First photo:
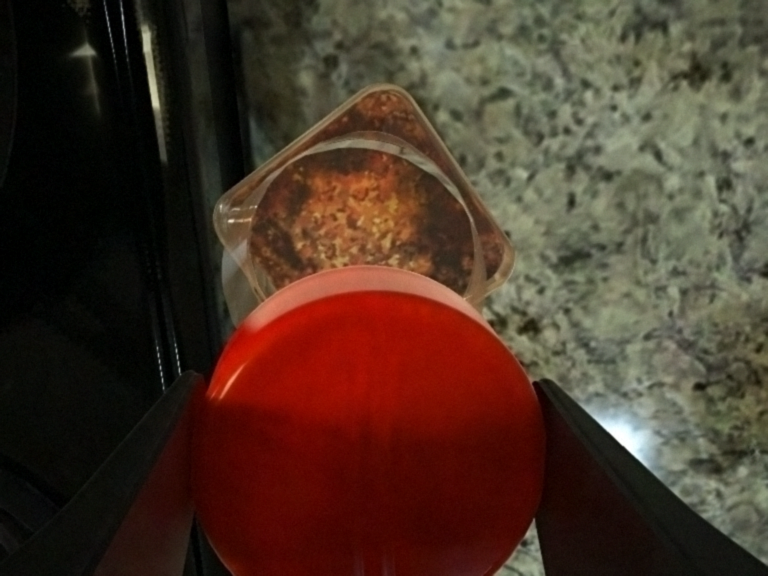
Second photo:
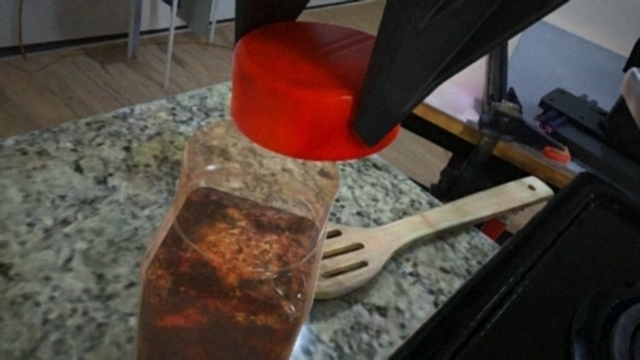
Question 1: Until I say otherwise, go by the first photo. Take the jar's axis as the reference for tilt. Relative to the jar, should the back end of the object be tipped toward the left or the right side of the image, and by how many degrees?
Toward the left side, 7 degrees
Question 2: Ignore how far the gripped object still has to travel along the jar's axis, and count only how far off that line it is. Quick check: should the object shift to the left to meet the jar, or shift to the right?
It should shift to the left.
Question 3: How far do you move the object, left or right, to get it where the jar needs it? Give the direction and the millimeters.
7 mm left
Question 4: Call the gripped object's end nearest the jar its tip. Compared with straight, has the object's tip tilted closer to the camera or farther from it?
Farther from the camera.
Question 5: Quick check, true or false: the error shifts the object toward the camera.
False
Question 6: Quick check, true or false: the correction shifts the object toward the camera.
True
